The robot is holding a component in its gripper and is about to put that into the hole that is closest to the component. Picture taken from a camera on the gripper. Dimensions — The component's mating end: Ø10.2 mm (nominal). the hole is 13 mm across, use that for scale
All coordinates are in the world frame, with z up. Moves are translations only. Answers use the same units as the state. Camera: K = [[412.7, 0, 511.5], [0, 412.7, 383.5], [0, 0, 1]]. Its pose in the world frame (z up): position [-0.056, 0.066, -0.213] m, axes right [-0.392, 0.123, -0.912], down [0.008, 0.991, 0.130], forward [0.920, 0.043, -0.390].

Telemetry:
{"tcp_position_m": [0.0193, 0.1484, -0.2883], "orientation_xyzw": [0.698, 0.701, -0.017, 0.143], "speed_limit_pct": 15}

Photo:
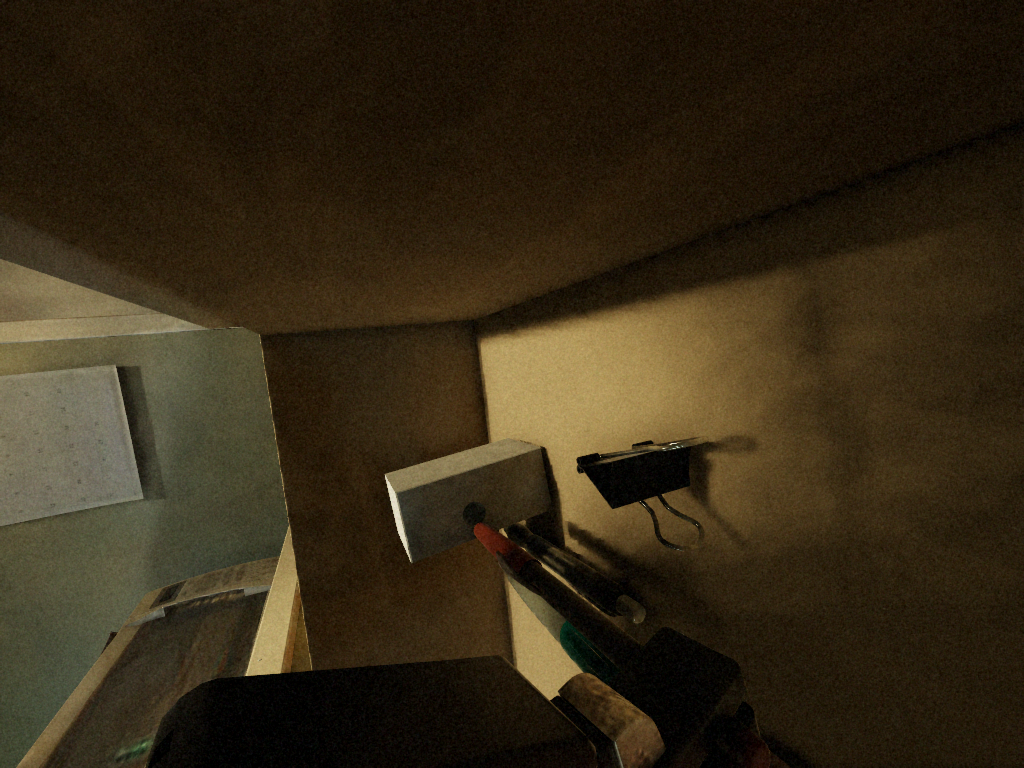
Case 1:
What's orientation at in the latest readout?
[0.698, 0.701, -0.017, 0.143]
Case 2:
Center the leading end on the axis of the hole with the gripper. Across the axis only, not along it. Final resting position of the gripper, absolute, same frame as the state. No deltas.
[0.0193, 0.1424, -0.2885]
